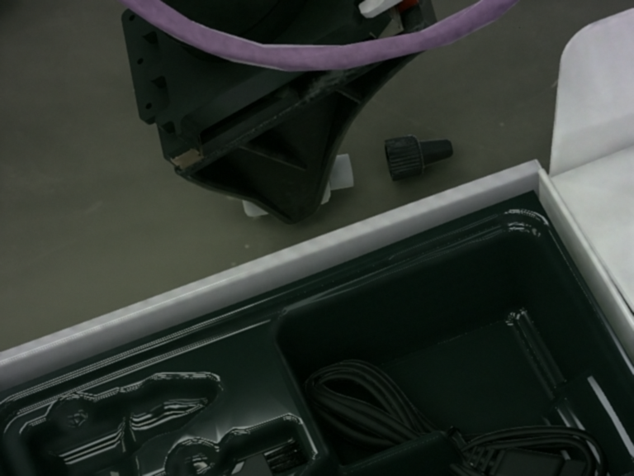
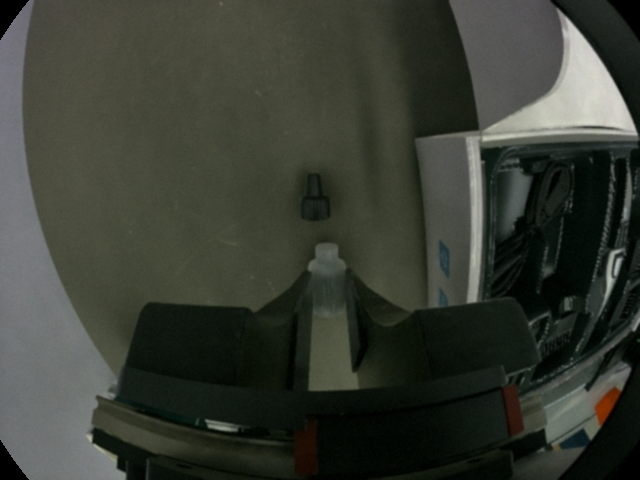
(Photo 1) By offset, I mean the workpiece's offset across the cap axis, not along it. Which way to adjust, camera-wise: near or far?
Far.
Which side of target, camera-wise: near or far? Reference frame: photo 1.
Near.
